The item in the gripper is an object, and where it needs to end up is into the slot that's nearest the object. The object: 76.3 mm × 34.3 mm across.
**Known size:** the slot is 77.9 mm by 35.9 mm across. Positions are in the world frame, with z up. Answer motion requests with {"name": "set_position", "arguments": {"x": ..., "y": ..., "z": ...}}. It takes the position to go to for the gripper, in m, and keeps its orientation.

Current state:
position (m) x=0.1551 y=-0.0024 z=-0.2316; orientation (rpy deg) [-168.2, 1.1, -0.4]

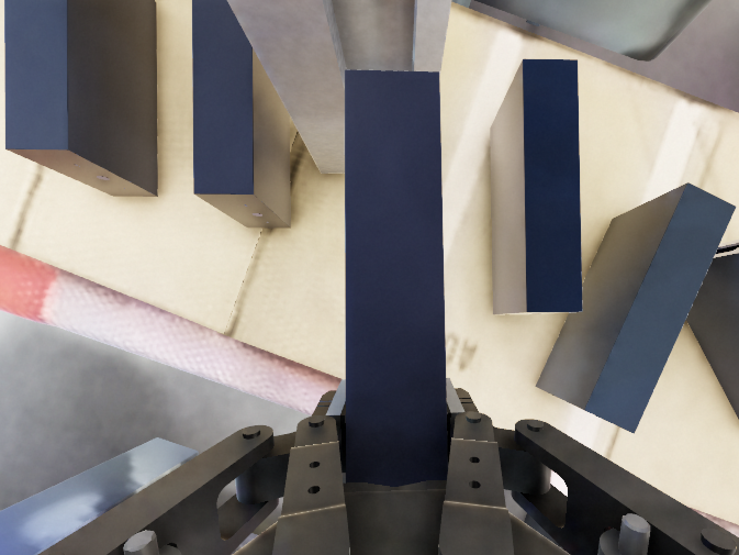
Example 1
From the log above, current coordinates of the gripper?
x=0.1551 y=-0.0024 z=-0.2316
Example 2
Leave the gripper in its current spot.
{"name": "set_position", "arguments": {"x": 0.1551, "y": -0.0024, "z": -0.2316}}
